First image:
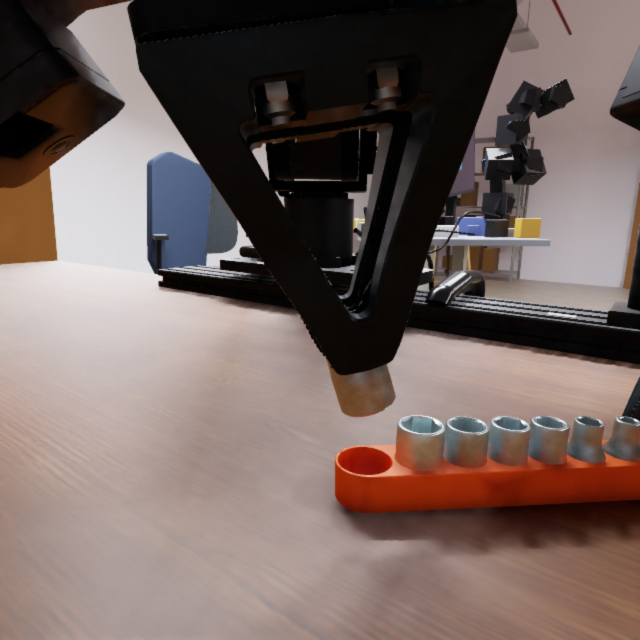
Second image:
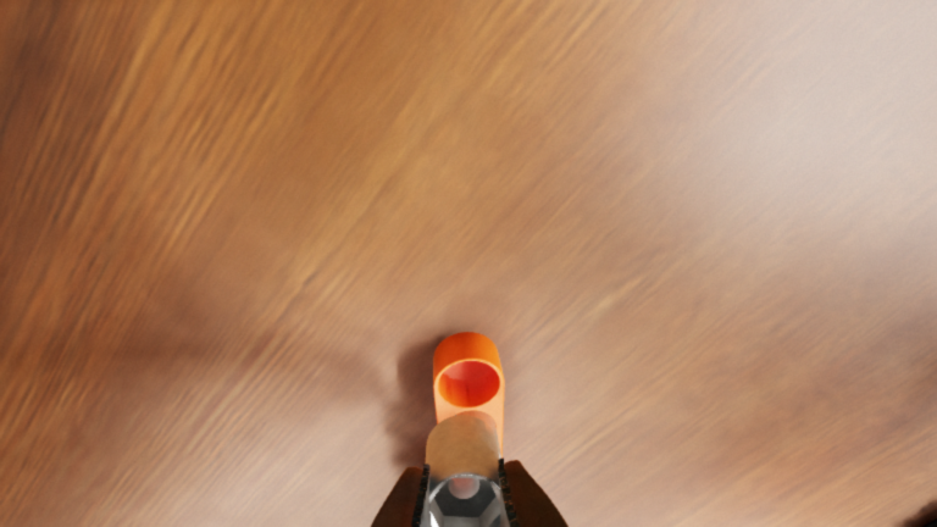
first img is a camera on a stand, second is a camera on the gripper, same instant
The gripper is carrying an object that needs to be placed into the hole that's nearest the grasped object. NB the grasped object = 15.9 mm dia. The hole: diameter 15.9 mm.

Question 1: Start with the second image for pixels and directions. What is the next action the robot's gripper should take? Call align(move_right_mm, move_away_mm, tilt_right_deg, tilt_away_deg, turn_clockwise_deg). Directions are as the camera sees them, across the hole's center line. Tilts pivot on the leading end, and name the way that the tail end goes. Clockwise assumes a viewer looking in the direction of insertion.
align(3.2, 0.3, 0, 18, 0)
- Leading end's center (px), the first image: [368, 403]
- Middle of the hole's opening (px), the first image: [364, 460]
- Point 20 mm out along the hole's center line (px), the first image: [367, 396]
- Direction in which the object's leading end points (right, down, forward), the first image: [0.29, 0.93, 0.24]
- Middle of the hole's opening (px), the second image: [469, 385]
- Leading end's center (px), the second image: [461, 445]
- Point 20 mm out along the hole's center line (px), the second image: [475, 447]
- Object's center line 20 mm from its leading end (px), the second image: [466, 507]
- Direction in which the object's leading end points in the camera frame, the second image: [-0.06, -0.20, 0.98]
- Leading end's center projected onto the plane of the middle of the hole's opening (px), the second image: [456, 385]
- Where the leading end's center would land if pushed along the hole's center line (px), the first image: [366, 465]

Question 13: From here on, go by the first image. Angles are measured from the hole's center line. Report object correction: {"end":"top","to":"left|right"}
{"end":"top","to":"right"}

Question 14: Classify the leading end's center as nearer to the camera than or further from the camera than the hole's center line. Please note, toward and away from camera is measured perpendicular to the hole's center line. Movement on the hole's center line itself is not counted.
Nearer
